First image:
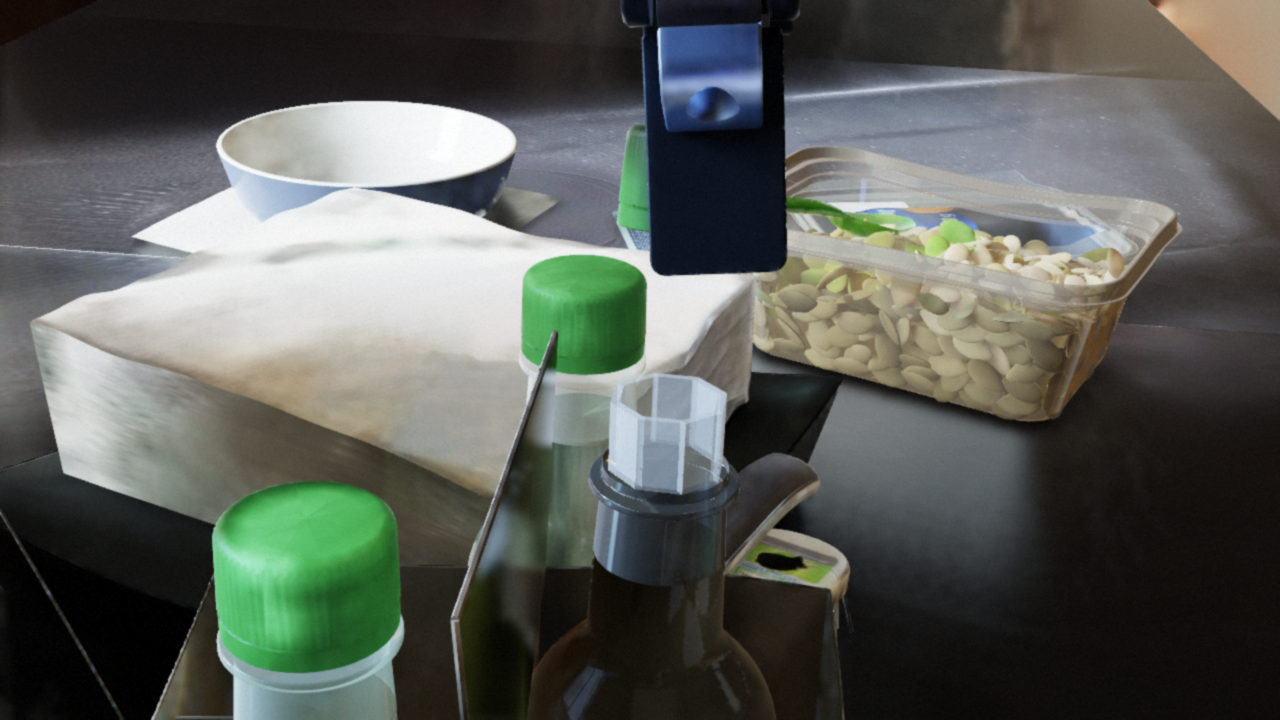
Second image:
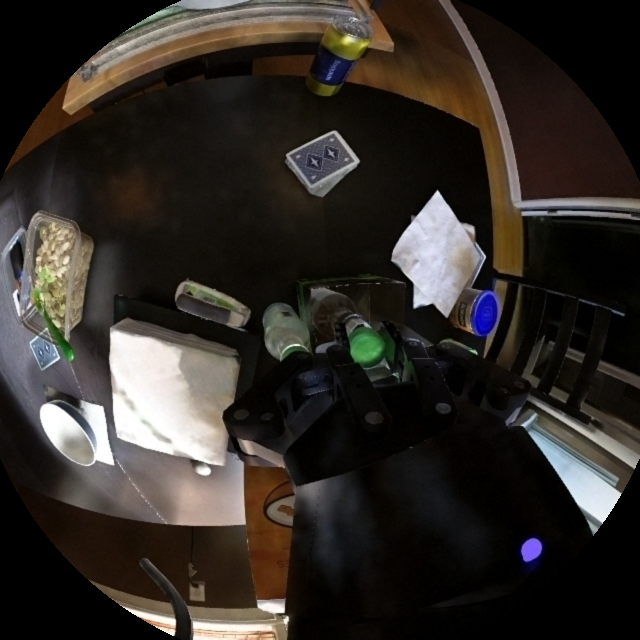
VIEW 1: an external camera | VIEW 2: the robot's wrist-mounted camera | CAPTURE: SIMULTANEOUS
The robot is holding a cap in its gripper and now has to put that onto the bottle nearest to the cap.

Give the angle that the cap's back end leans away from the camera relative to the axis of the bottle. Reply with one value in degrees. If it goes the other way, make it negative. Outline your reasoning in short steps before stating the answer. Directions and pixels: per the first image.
If it were straight, the cap would be seen about 71° from end-on
It's seen about 85° from end-on
Its back end leans 85 - 71 = 14° away from the camera, so its leading end points toward the camera
Answer: 14
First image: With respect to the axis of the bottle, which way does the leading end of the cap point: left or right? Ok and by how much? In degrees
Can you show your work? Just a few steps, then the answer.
Leading end at (691,231)
10 mm back along its center line: (698,173)
If it were straight, that would be at (695,175)
The difference has a component of 3.2 px right
At about 5.95 px/mm, that's 3.2 / 5.95 = 0.5 mm
Its back end leans asin(0.5 / 10) = 3° that way, so its leading end points left
Answer: left, 3 deg
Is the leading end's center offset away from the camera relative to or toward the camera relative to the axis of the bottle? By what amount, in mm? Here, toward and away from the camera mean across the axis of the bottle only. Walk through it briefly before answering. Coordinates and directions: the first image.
The first image: leading end at (691,231), bottle at (669,397)
The second image: leading end at (363,344), bottle at (361,333)
Let g be the gap along the axis, d the offset away from the first image's camera, and s the offset to the right in the first image
s ≈ 2.3 mm
In the first image it looks 28.3 mm out along the axis: 0.9 g + 0.43 d = 28.3
In the second image it looks 5.6 mm out along the axis: 0.5 g - 0.64 d - 0.58 s = 5.6
Solving: g = 26.7 mm, d = 10.0 mm
Answer: away, 10.0 mm
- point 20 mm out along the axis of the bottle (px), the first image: (674,288)
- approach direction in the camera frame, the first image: [-0.04, 0.91, 0.41]
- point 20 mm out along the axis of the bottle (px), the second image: (372,341)
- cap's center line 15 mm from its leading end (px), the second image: (367,351)
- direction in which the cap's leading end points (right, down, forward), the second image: [0.01, -0.22, 0.97]
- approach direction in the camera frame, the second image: [-0.25, -0.24, 0.94]
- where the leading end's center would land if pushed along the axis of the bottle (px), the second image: (349,333)
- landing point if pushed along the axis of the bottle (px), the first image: (683,373)
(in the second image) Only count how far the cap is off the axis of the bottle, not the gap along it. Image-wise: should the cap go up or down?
Down
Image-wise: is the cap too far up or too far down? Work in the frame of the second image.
Too far up
